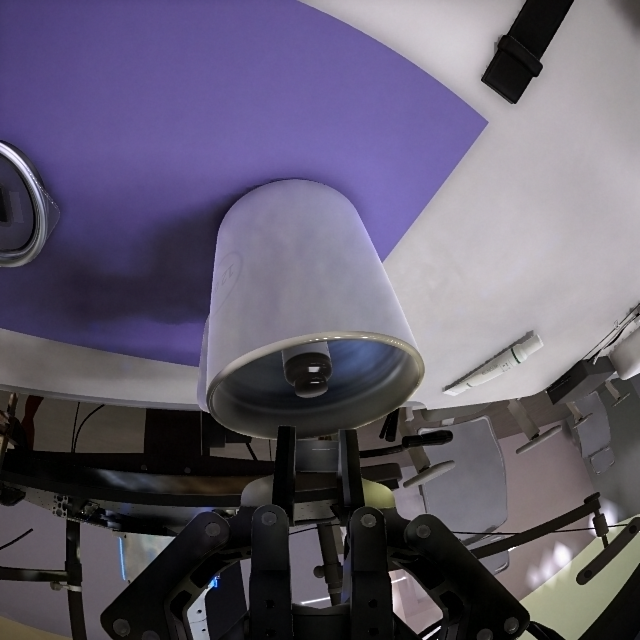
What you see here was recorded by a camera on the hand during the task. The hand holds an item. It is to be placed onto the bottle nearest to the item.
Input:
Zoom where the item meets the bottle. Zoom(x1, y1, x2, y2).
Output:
zoom(260, 320, 410, 470)
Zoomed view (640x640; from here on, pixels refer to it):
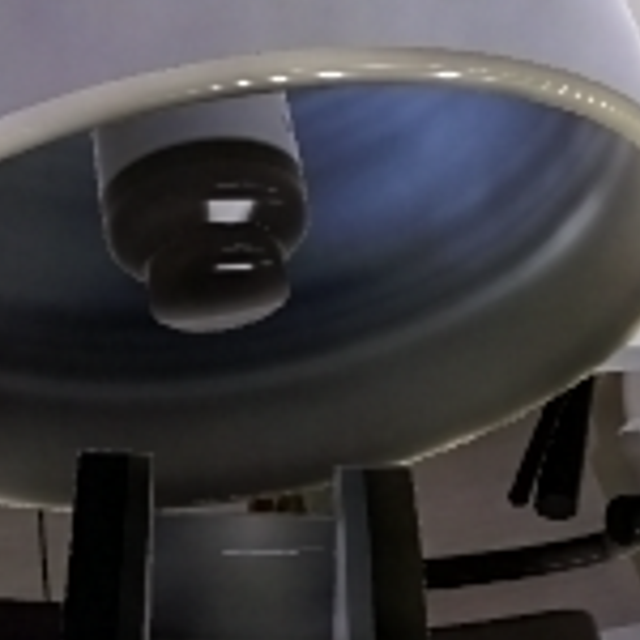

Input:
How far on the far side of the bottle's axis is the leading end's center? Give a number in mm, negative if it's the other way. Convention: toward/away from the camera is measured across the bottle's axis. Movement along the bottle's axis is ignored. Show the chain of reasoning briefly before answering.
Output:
Leading end at [245, 519], bottle at [220, 299]
Gap along the axis ≈ 26.4 mm
Pushed straight on, it lands at [207, 299]
Its miss has a component of 2.0 px closer to the camera
Scale that way ≈ 3.97 px/mm
Offset = 2.0 / 3.97 = 0.5 mm
Final answer: -0.5

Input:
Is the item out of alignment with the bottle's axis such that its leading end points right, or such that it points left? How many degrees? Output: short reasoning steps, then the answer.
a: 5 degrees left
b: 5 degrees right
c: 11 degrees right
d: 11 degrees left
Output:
Leading end at [245, 519]
10 mm back along its center line: [243, 613]
If it were straight, that would be at [261, 609]
The difference has a component of 18.8 px left
At about 9.82 px/mm, that's 18.8 / 9.82 = 1.9 mm
Its back end leans asin(1.9 / 10) = 11° that way, so its leading end points right
Final answer: c

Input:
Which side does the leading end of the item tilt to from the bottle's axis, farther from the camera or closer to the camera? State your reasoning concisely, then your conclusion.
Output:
If it were straight, the item would be seen about 72° from end-on
It's seen about 86° from end-on
Its back end leans 86 - 72 = 14° farther from the camera, so its leading end points closer to the camera
Final answer: closer

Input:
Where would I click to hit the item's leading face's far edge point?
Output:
[251, 526]

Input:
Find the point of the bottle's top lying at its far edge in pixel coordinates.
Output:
[225, 329]

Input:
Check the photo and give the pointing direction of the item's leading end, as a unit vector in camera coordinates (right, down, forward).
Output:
[0.02, -0.90, 0.43]

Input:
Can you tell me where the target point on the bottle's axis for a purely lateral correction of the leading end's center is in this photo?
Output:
[259, 518]
